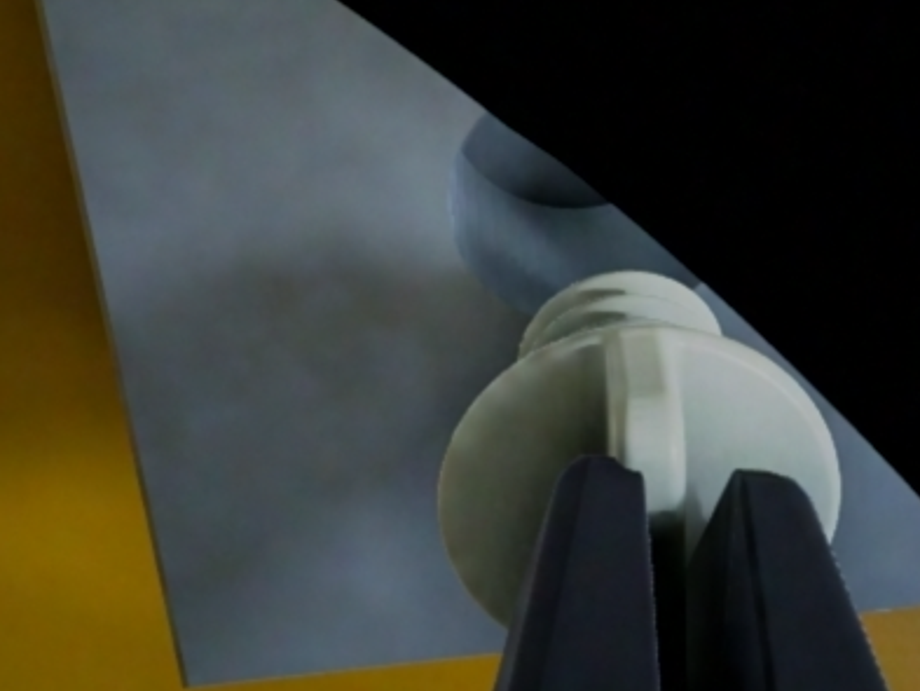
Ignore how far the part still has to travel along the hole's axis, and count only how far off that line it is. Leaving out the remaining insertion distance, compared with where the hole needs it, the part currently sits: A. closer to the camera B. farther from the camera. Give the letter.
B
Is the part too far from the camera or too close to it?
Too far from the camera, by 8 mm.
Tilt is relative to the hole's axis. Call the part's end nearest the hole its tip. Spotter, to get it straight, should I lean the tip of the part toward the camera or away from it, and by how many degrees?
Toward the camera, 3°
